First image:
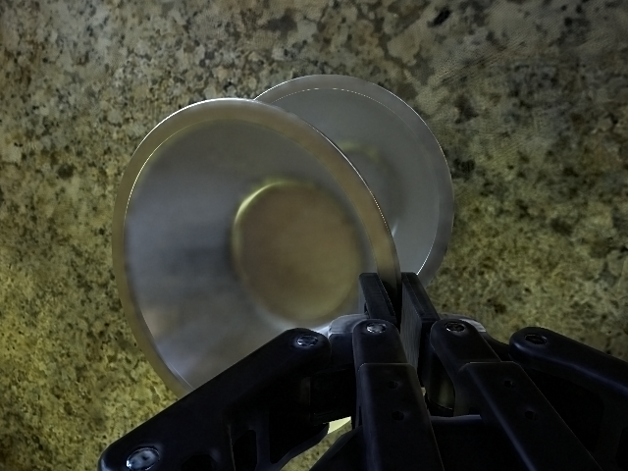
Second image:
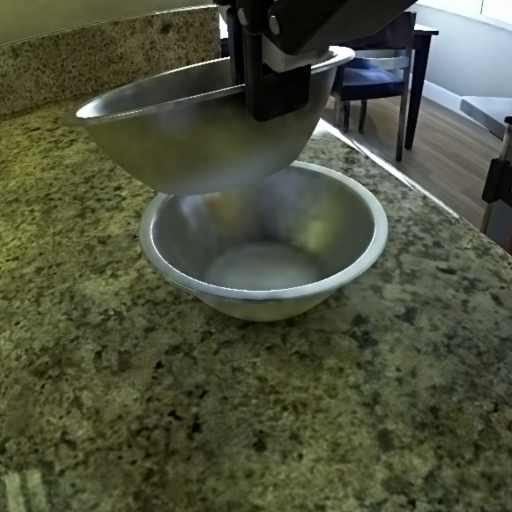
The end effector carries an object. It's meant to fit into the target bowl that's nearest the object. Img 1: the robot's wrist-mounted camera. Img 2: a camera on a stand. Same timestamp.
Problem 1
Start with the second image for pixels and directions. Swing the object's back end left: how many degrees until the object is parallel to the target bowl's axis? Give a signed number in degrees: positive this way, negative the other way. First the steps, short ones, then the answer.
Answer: Leading end at (225, 166)
30 mm back along its center line: (212, 109)
If it were straight, that would be at (222, 111)
The difference has a component of 10.1 px left
At about 2.08 px/mm, that's 10.1 / 2.08 = 4.9 mm
Its back end leans asin(4.9 / 30) = 9° that way, so its leading end points right
Answer: -9
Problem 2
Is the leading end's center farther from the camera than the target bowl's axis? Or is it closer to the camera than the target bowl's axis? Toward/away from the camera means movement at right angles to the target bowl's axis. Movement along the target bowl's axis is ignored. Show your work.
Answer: The second image: leading end at (225, 166), target bowl at (262, 213)
The first image: leading end at (294, 253), target bowl at (319, 208)
Let g be the gap along the axis, d the offset away from the second image's camera, and s the offset to the right in the second image
s ≈ -18.6 mm
In the second image it looks 24.5 mm out along the axis: 0.84 g + 0.54 d + 0.02 s = 24.5
In the first image it looks 18.6 mm across the axis (down is positive): -0.67 d - 0.74 s = 18.6
Solving: g = 34.2 mm, d = -7.2 mm
Answer: Closer
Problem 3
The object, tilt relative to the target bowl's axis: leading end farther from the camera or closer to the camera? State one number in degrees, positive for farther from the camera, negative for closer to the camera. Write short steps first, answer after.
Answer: Leading end at (225, 166)
30 mm back along its center line: (212, 109)
If it were straight, that would be at (222, 111)
The difference has a component of 3.1 px farther from the camera
At about 0.7 px/mm, that's 3.1 / 0.7 = 4.4 mm
Its back end leans asin(4.4 / 30) = 8° that way, so its leading end points closer to the camera
Answer: -8
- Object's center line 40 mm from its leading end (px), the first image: (244, 275)
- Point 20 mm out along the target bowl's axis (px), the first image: (307, 210)
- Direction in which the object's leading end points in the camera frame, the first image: [0.48, -0.19, 0.85]
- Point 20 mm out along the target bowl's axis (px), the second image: (261, 182)
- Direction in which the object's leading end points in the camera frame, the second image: [0.15, 0.83, 0.54]
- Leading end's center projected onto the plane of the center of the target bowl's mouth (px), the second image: (229, 222)
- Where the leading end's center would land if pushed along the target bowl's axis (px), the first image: (315, 243)
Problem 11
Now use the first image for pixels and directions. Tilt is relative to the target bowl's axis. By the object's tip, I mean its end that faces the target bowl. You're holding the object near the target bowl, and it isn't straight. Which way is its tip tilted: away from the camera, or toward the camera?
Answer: toward
